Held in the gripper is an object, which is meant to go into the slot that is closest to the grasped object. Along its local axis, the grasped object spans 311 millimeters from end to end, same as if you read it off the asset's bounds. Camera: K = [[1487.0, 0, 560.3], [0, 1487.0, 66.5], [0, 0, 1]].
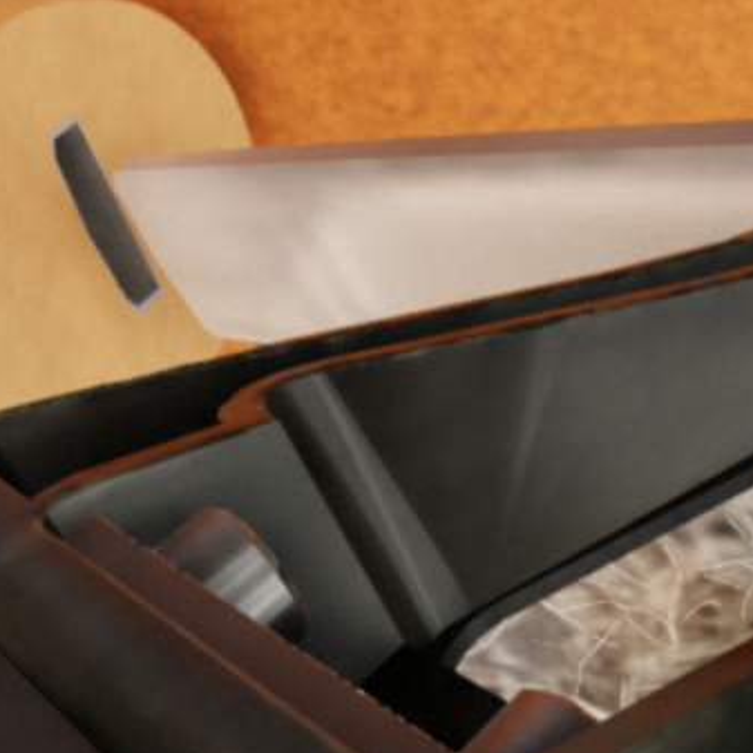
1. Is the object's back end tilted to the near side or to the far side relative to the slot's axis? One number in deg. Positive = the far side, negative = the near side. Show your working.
Leading end at [171, 250]
50 mm back along its center line: [367, 264]
If it were straight, that would be at [462, 272]
The difference has a component of 79.1 px to the near side
At about 5.15 px/mm, that's 79.1 / 5.15 = 15.4 mm
Its back end leans asin(15.4 / 50) = 18° that way, so its leading end points to the far side
Answer: -18
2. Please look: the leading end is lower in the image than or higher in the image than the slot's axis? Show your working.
Leading end at [171, 250], slot at [104, 220]
Gap along the axis ≈ 14.1 mm
Pushed straight in, it lands at [102, 245]
Its miss has a component of 25.6 px toward the bottom of the picture
Scale that way ≈ 6.97 px/mm
Offset = 25.6 / 6.97 = 3.7 mm
Answer: Lower
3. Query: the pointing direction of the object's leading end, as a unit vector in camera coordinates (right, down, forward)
[-0.65, 0.06, 0.76]
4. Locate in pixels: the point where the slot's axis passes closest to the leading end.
[173, 224]
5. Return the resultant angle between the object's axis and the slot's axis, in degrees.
18
